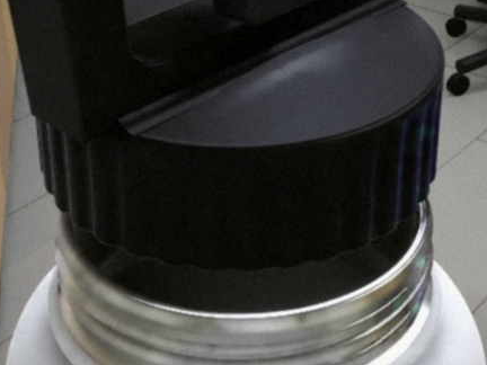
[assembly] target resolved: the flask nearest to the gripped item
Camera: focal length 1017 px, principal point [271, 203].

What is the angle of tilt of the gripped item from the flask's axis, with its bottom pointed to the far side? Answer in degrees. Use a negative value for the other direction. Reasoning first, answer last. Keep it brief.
If it were straight, the gripped item would be seen about 59° from end-on
It's seen about 58° from end-on
Its top leans 59 - 58 = 1° to the near side, so its bottom points to the far side
=> +1

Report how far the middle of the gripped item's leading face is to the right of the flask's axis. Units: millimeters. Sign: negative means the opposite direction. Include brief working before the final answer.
Bottom at [239, 155], flask at [244, 202]
Gap along the axis ≈ 2.0 mm
Pushed straight on, it lands at [239, 165]
Its miss has a component of 4.8 px left
Scale that way ≈ 5.78 px/mm
Offset = 4.8 / 5.78 = 0.8 mm
=> -0.8

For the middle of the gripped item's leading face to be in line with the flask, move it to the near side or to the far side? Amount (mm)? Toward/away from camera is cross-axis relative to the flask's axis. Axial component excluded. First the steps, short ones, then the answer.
Bottom at [239, 155], flask at [244, 202]
Gap along the axis ≈ 2.0 mm
Pushed straight on, it lands at [239, 165]
Its miss has a component of 36.7 px to the far side
Scale that way ≈ 3.07 px/mm
Offset = 36.7 / 3.07 = 12.0 mm
=> 12.0 mm to the near side
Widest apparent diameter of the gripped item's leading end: 392 px
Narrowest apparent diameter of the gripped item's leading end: 211 px
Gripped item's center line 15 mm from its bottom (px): [239, 80]
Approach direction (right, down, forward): [0.00, 0.84, 0.55]
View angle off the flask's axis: 57°
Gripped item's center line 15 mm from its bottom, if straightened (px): [238, 79]
